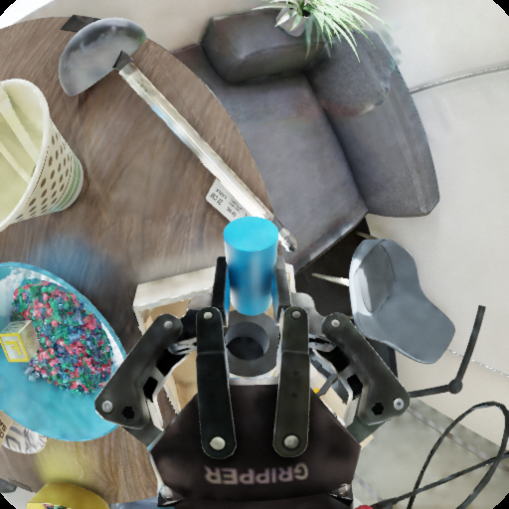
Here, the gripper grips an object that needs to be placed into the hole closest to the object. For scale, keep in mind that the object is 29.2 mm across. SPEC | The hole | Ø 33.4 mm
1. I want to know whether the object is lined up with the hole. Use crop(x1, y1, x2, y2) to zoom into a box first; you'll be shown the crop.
crop(150, 180, 340, 370)
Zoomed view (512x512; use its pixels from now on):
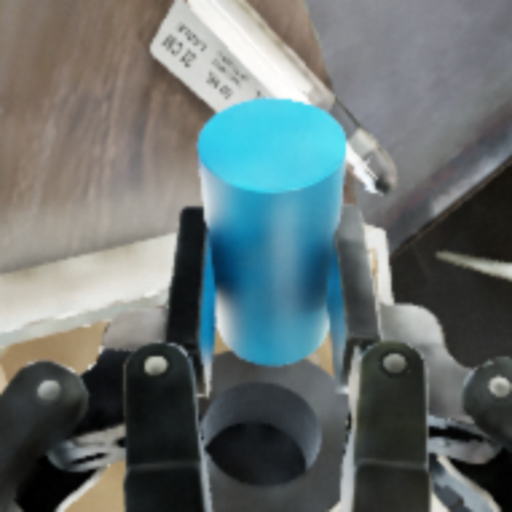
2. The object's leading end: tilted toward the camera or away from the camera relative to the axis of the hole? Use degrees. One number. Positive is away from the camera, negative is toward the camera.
2
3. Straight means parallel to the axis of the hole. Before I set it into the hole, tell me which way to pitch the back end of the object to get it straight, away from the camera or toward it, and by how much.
Away from the camera by 2°
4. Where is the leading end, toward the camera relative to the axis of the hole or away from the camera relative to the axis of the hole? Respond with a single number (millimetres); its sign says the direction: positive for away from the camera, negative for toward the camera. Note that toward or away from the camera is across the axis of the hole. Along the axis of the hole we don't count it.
18
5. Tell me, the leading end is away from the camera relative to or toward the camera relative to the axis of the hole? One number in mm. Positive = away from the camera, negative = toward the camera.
18
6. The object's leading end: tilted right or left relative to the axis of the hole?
right
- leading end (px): [273, 319]
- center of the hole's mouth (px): [262, 432]
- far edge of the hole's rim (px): [271, 383]
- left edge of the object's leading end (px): [218, 312]
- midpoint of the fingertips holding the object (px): [272, 233]
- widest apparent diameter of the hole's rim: 119 px
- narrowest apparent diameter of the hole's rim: 103 px
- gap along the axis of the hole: 29 mm
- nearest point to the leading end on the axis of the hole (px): [273, 379]
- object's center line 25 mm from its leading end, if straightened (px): [285, 256]
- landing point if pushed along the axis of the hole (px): [262, 377]
